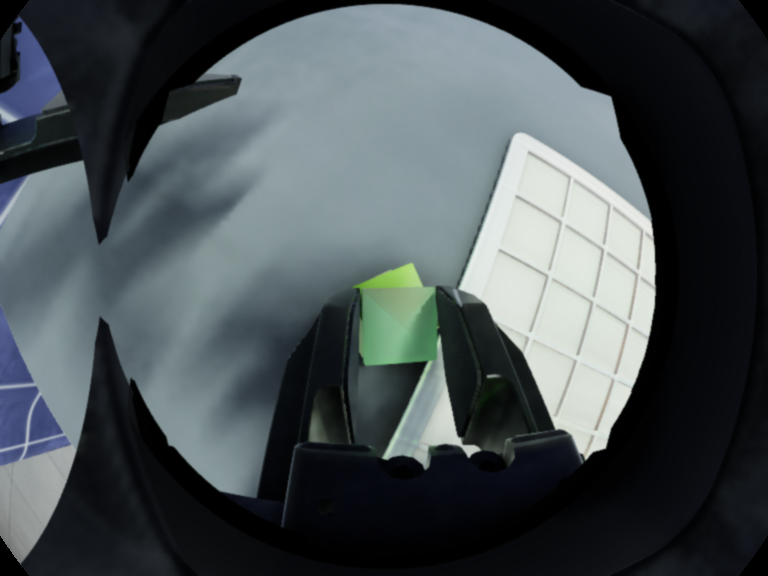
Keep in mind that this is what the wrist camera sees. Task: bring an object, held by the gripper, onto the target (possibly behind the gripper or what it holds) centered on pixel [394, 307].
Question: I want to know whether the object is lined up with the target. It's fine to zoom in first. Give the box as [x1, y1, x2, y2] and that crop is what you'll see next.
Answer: [280, 230, 500, 450]
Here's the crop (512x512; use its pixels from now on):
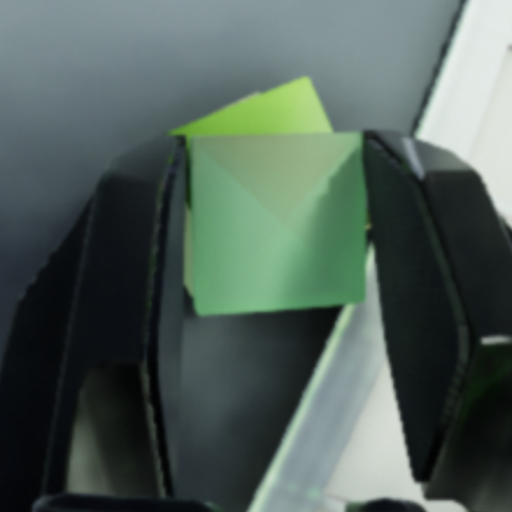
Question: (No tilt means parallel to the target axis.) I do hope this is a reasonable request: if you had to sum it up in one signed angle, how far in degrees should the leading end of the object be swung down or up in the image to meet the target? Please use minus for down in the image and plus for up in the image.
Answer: -9°
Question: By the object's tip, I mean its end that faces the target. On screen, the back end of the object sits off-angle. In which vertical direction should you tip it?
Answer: Up
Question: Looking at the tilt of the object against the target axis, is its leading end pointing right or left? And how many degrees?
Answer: 7 degrees left
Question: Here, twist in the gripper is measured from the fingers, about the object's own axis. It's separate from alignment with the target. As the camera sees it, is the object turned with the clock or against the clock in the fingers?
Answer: against
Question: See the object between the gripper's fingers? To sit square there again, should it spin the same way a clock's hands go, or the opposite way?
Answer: It should spin the same way as a clock's hands, by 2°.
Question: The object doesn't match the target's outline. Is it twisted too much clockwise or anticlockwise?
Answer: clockwise
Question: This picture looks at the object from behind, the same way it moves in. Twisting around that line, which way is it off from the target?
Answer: Clockwise.
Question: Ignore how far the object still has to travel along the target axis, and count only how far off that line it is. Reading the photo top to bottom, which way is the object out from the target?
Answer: Toward the bottom
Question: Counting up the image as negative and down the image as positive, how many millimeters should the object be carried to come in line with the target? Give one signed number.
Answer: -6.8 mm
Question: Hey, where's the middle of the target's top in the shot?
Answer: (267, 179)
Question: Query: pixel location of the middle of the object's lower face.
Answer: (277, 220)
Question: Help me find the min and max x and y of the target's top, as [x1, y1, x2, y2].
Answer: [157, 73, 374, 290]
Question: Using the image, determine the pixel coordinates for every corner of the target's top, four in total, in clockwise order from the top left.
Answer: (157, 135), (308, 73), (374, 222), (223, 290)
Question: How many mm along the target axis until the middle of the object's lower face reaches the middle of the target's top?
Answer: Unclear from nearly end-on: about 0 to 8 mm. A side view would settle it.
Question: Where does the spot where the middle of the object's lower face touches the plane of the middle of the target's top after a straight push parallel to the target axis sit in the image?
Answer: (273, 222)
